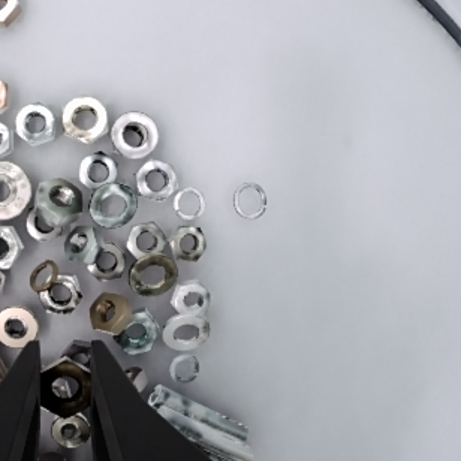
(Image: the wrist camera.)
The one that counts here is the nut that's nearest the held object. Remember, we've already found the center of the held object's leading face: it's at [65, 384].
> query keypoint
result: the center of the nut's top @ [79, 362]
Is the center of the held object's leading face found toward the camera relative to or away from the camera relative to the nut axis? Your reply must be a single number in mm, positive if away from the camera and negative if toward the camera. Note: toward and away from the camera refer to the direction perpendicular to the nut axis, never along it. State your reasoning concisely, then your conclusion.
Leading end at [65, 384], nut at [79, 362]
Gap along the axis ≈ 29.6 mm
Pushed straight on, it lands at [72, 348]
Its miss has a component of 12.5 px toward the camera
Scale that way ≈ 2.58 px/mm
Offset = 12.5 / 2.58 = 4.8 mm
Answer: -4.8
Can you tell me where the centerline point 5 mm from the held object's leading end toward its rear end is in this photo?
[65, 388]
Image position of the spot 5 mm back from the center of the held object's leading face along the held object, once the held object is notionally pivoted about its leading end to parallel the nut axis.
[63, 392]
